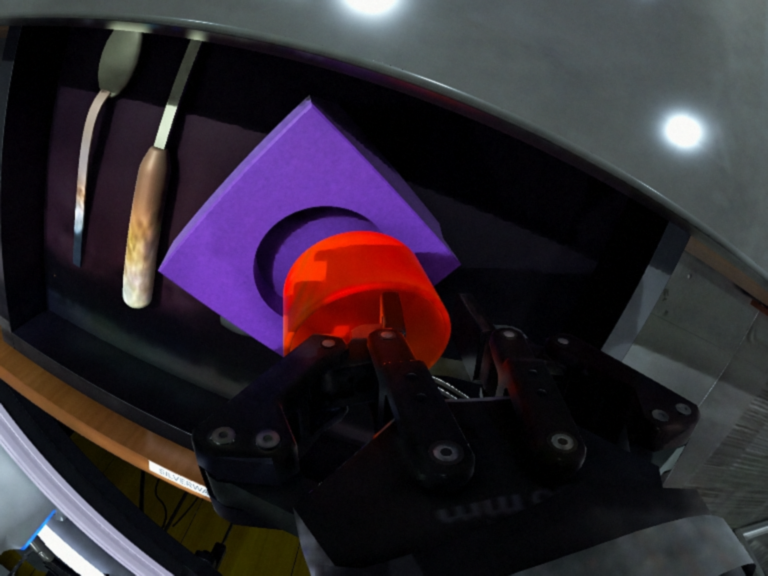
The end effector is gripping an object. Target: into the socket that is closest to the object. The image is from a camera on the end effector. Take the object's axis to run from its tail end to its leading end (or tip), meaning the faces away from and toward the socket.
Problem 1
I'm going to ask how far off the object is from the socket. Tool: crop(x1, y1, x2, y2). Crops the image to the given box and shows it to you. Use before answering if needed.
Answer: crop(210, 90, 560, 440)
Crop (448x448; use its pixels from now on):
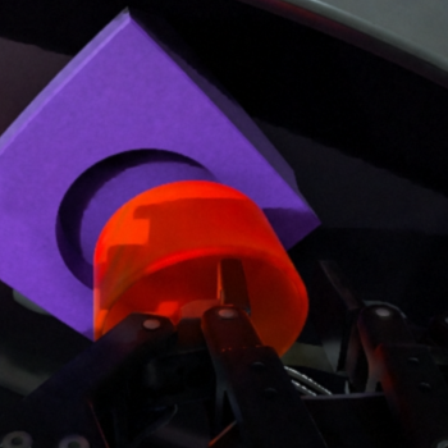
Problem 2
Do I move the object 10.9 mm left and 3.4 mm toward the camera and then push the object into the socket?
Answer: Not yet. Tilt the object's tail end 7 degrees toward the camera, pivoting on its leading end. Then make that move, and push it straight in.
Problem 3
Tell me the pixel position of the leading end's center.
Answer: [183, 252]
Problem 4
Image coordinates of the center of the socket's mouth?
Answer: [145, 232]
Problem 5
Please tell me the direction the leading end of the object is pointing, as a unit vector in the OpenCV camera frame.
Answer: [-0.23, -0.65, 0.73]
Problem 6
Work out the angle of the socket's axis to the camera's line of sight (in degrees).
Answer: 32 degrees
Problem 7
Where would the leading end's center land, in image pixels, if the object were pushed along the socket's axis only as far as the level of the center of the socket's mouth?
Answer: [179, 235]
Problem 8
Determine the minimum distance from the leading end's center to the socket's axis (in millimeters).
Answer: 11.4 mm
